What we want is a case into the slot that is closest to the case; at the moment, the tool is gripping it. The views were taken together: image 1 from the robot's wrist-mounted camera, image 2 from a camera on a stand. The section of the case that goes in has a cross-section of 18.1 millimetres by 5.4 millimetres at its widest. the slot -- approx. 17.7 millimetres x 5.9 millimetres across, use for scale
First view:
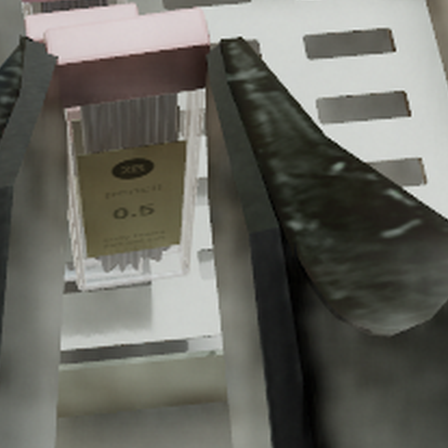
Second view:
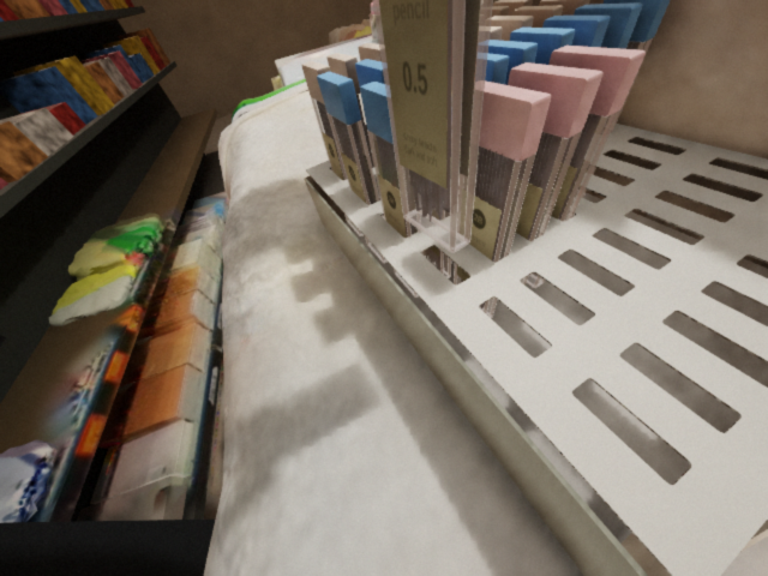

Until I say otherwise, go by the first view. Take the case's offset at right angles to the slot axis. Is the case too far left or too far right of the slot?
right

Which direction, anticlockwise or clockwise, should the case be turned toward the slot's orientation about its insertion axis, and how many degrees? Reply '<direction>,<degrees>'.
clockwise,2.9

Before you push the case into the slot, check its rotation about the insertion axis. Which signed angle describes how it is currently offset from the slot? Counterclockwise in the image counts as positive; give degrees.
+2.9°

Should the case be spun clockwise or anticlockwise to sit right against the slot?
clockwise

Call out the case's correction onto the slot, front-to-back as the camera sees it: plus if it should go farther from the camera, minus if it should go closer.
+6.3 mm

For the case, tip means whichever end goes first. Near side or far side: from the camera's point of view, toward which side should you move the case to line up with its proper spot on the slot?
Far side

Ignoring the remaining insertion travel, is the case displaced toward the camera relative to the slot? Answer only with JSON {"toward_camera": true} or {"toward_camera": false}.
{"toward_camera": true}

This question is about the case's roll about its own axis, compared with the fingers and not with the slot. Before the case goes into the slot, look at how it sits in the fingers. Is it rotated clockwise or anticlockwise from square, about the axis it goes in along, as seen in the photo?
It's rotated anticlockwise from square.
